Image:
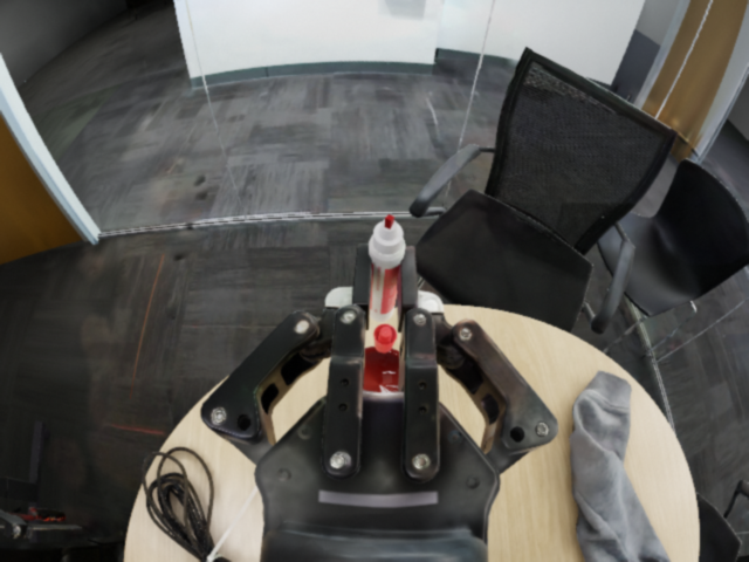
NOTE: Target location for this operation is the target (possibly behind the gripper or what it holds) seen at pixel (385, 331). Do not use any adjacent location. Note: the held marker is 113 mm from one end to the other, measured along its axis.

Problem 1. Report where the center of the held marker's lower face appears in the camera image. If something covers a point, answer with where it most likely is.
(380,309)

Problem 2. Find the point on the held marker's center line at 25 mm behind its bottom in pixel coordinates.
(381,296)

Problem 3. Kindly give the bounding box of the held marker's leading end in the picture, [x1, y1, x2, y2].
[367, 297, 393, 322]

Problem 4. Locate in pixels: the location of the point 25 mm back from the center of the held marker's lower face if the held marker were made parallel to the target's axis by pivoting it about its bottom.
(382,290)

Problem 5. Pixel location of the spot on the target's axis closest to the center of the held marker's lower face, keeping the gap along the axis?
(389,309)

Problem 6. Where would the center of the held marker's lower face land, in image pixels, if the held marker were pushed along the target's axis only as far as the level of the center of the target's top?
(377,331)

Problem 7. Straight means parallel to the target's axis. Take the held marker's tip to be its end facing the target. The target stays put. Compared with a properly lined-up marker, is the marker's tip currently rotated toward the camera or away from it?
The tip is rotated 9.3° away from the camera.

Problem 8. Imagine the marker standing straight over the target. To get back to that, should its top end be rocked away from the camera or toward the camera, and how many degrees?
Away from the camera, 9.3 degrees.

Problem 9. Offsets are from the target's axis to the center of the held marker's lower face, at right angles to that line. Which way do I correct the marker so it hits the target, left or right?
right

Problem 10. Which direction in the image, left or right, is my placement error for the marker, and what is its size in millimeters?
Left, 6 mm

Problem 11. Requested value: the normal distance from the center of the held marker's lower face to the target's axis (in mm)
6
